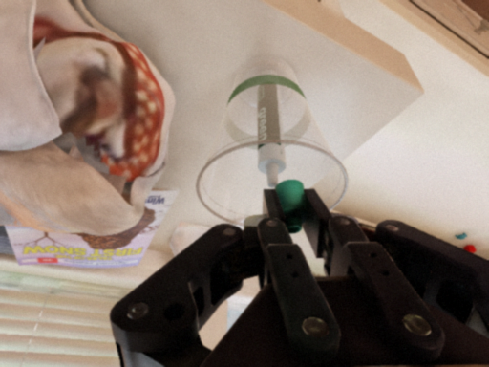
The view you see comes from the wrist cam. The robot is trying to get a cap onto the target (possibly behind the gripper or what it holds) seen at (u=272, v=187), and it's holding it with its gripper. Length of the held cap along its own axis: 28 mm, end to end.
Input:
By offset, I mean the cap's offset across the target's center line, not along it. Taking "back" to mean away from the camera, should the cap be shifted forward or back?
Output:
back
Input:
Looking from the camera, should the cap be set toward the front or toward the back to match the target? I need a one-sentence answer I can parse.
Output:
It should be set toward the back.
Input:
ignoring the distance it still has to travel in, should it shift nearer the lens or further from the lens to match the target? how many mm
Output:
further from the lens, 2.3 mm
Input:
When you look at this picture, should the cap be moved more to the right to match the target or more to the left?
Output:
left
